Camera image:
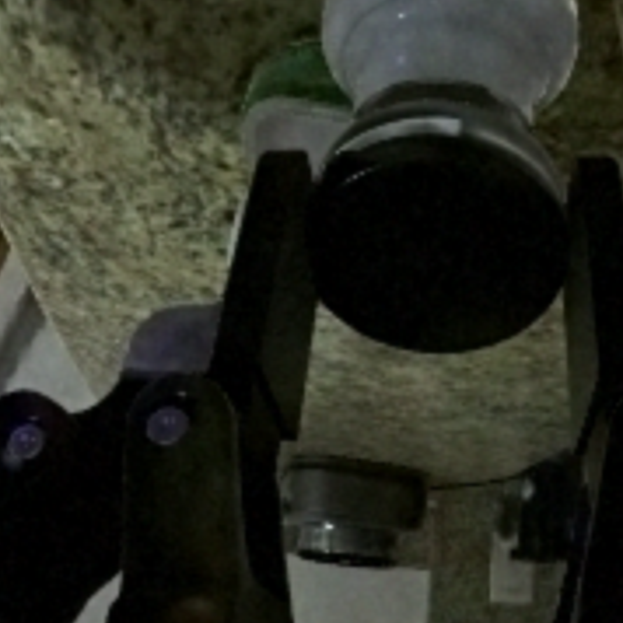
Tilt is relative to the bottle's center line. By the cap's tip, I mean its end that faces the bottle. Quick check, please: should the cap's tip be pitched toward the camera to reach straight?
Yes
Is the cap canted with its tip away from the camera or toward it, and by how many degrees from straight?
Tip away from the camera, 20°
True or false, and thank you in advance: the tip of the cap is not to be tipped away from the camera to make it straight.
True
